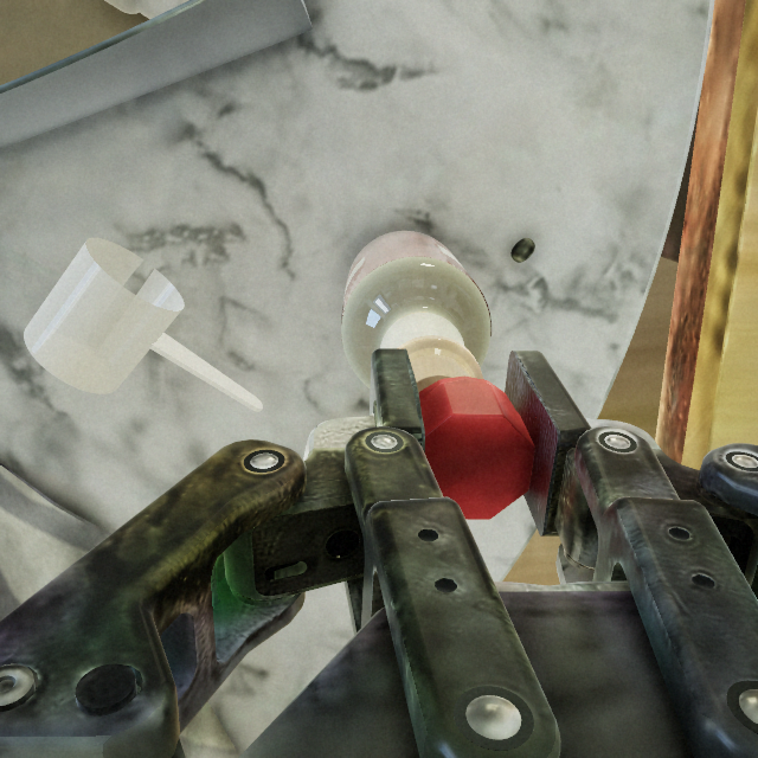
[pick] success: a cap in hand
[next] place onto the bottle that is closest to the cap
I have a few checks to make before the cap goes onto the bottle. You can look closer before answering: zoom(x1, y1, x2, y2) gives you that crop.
zoom(340, 320, 550, 530)
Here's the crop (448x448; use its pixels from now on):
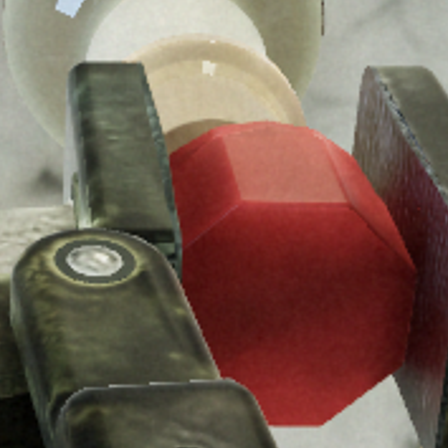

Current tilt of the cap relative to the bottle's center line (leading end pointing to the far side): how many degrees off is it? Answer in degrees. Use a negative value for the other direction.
-12

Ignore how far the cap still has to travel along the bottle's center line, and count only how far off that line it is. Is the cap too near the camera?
Yes
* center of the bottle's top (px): (209, 198)
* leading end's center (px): (254, 233)
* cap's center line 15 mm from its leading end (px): (282, 321)
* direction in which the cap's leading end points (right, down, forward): [-0.07, -0.45, 0.89]
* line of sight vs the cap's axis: 32°
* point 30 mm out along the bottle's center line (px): (238, 301)
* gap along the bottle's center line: 22 mm
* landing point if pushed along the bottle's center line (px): (231, 165)
